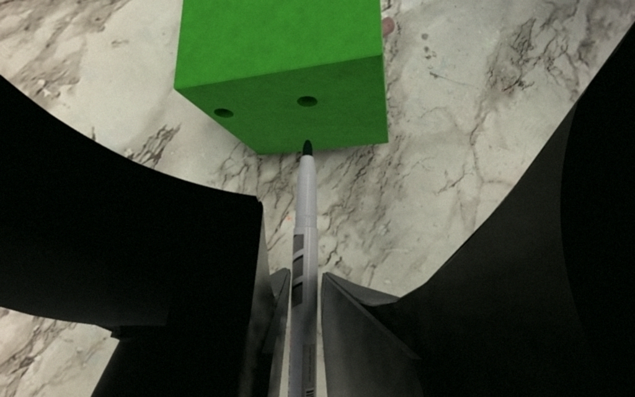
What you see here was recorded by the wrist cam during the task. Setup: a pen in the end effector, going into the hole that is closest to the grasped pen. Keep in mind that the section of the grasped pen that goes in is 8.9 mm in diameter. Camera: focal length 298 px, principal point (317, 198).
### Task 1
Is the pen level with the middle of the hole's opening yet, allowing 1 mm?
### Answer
No
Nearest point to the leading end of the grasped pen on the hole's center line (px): (307, 143)
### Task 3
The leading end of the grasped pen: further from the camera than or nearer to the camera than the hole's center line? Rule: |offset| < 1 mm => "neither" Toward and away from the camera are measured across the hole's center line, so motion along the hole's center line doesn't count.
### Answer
Nearer
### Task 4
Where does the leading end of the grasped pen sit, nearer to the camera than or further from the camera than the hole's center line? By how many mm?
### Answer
Nearer, 4 mm
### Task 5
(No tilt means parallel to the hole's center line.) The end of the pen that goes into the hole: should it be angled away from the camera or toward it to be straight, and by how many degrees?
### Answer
Toward the camera, 3.7°
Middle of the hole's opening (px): (307, 101)
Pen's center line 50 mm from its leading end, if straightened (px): (307, 253)
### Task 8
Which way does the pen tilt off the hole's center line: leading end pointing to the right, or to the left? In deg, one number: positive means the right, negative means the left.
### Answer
+0.8
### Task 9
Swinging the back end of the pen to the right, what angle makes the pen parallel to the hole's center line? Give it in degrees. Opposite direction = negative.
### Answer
+0.8
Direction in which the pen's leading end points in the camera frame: [0.01, -0.96, 0.27]
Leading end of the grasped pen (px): (307, 139)
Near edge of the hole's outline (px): (307, 96)
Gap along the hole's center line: 21 mm
